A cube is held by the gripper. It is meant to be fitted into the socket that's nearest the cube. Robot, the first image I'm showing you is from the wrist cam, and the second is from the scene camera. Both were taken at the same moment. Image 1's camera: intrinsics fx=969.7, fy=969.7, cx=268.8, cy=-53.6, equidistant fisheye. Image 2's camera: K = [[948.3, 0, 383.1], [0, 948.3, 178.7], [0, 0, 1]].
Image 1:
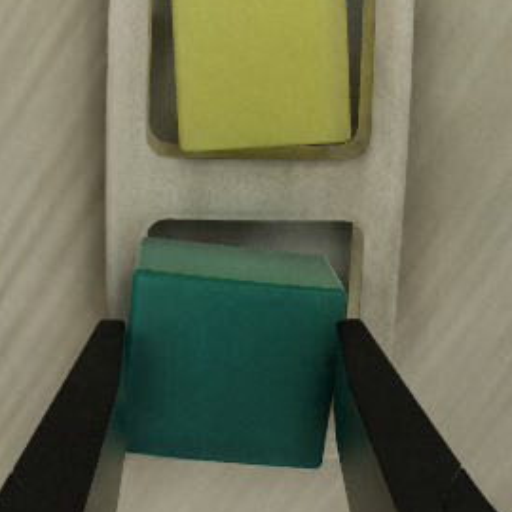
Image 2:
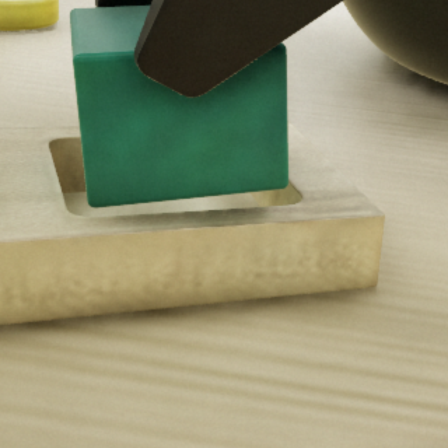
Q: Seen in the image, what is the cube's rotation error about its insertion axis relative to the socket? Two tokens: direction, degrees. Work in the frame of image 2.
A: clockwise 5
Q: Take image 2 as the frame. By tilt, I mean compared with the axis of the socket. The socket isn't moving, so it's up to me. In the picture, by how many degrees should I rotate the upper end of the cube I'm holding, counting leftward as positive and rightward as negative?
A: -5°
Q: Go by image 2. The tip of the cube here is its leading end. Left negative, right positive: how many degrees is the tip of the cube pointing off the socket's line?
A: 5°
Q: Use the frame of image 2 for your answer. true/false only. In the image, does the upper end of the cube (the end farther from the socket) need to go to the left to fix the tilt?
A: false
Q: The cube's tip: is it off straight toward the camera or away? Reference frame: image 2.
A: Away, by 2°.
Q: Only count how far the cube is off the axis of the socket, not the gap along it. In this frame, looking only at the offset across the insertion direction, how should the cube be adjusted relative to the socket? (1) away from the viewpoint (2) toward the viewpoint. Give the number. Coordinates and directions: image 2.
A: 1
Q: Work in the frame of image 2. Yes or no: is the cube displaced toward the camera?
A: Yes
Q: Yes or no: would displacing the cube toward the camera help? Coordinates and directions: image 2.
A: No
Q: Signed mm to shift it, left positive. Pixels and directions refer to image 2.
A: 1.6 mm
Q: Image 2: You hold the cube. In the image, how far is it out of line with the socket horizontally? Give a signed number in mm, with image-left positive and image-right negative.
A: -1.6 mm
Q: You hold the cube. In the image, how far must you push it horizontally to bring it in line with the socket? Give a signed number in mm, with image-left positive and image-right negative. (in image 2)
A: +1.6 mm
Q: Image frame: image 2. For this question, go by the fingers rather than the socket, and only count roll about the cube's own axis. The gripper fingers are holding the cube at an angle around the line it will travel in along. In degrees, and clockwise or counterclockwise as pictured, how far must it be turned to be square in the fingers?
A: 6 degrees, counterclockwise
